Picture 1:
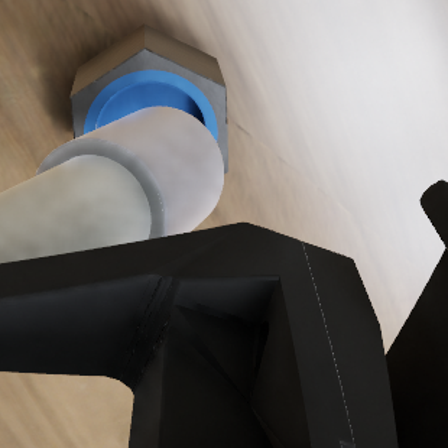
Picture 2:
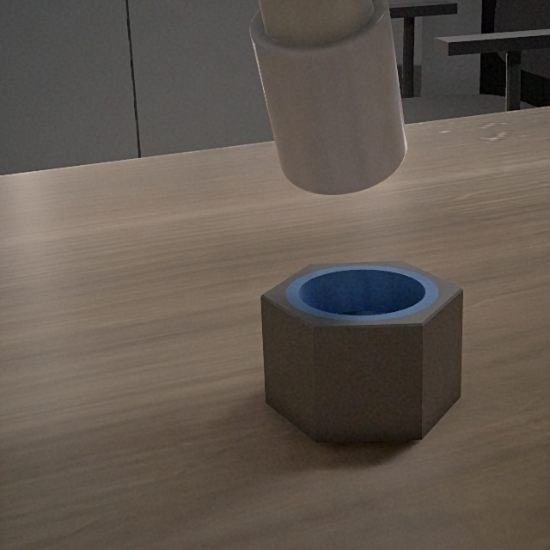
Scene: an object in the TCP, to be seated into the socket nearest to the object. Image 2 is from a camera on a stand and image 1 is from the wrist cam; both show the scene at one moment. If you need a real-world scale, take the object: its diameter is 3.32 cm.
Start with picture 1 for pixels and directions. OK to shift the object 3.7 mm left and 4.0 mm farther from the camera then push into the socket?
Not yet. Tilt the object's tail end 22.1 degrees right and 8.8 degrees farther from the camera, pivoting on its leading end. Then make that move, and guide it straight in.
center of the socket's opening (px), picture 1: (150, 135)
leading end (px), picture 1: (165, 168)
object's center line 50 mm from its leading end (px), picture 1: (77, 225)
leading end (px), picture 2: (343, 157)
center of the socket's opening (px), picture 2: (361, 291)
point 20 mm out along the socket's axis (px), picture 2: (360, 220)
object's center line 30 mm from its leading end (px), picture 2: (326, 58)
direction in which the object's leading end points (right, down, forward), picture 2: [0.19, 0.72, 0.66]
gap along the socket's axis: 36.2 mm
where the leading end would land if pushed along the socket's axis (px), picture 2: (346, 286)
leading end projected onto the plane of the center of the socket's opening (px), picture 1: (162, 122)

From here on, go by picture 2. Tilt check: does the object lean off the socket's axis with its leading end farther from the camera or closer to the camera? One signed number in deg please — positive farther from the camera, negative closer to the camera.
22.6

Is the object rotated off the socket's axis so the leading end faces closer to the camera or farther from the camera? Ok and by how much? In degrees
farther, 22.6 degrees
